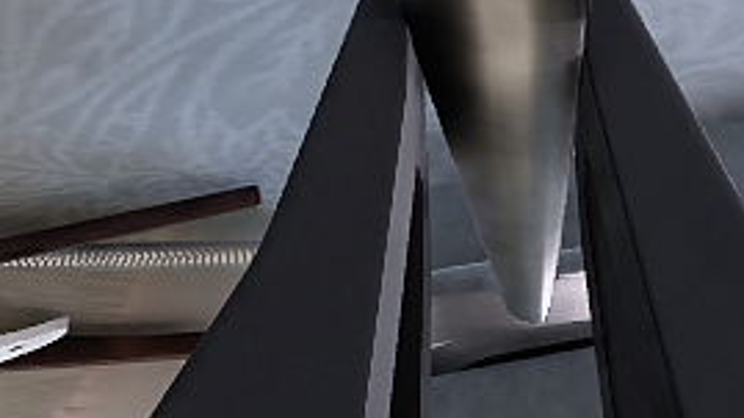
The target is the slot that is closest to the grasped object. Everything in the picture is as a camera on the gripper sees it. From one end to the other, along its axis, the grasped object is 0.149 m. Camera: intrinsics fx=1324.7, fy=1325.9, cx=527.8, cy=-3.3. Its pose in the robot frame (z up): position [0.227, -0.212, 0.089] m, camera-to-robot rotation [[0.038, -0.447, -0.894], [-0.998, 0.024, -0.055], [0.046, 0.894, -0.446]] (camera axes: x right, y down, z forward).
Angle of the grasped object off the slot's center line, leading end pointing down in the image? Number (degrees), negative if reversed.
-4

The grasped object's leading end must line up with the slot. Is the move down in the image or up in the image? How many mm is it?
1 mm down

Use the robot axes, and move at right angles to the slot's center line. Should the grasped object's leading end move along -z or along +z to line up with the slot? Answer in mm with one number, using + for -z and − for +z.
-1

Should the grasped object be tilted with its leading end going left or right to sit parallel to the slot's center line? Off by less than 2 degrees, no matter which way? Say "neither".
right

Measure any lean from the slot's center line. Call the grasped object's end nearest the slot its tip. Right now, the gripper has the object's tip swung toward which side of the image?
Left

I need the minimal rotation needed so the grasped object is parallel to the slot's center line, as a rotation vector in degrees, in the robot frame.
[-1, 4, 12]

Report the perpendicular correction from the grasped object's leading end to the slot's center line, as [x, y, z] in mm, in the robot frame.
[-0.2, 0.8, 0.5]
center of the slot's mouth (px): (530, 341)
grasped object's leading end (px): (525, 329)
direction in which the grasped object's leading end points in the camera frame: [0.02, 0.38, 0.93]
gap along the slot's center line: 7 mm
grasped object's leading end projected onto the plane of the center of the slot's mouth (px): (534, 337)
